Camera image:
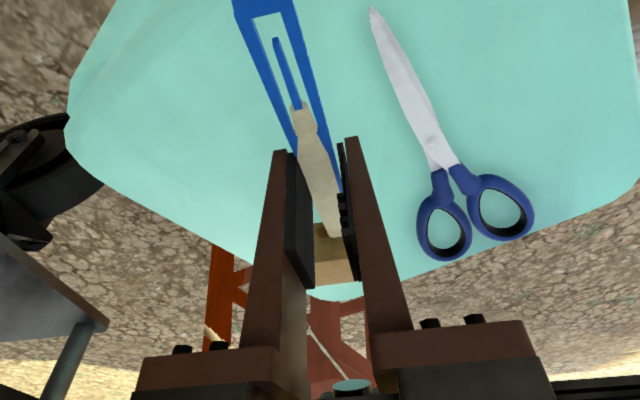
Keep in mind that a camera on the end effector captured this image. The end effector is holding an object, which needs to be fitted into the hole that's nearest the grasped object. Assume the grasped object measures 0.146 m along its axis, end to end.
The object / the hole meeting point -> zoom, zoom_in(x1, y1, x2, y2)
zoom_in(290, 160, 390, 260)
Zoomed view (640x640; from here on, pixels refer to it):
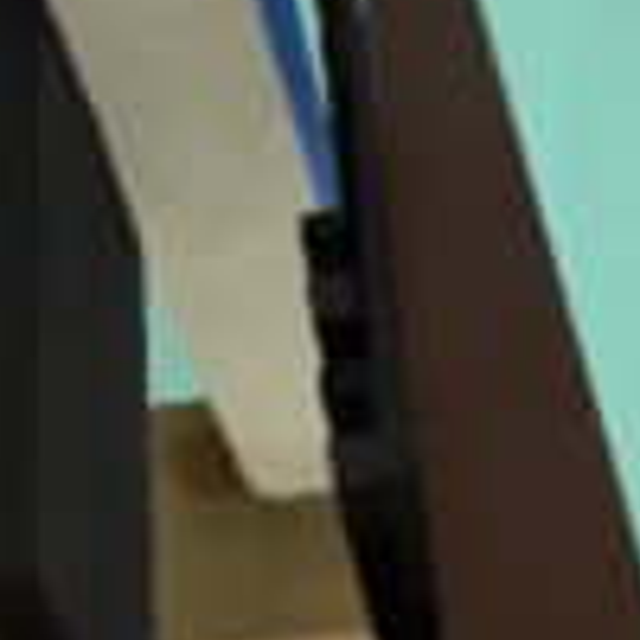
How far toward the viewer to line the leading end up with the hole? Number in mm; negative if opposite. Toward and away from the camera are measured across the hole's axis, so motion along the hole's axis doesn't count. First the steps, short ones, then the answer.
Leading end at (331, 470), hole at (249, 457)
Gap along the axis ≈ 2.6 mm
Pushed straight in, it lands at (332, 484)
Its miss has a component of 37.1 px toward the viewer
Scale that way ≈ 11.25 px/mm
Offset = 37.1 / 11.25 = 3.3 mm
=> -3.3
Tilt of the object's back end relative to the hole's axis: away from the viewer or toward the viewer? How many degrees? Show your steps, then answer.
If it were straight, the object would be seen about 26° from end-on
It's seen about 21° from end-on
Its back end leans 26 - 21 = 5° toward the viewer, so its leading end points away from the viewer
=> 5° toward
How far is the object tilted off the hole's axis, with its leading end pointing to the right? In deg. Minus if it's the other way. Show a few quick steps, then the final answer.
Leading end at (331, 470)
50 mm back along its center line: (227, 176)
If it were straight, that would be at (298, 103)
The difference has a component of 79.3 px to the left
At about 16.99 px/mm, that's 79.3 / 16.99 = 4.7 mm
Its back end leans asin(4.7 / 50) = 5° that way, so its leading end points to the right
=> 5
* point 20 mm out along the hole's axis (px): (229, 336)
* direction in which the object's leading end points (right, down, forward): [0.18, 0.43, 0.88]
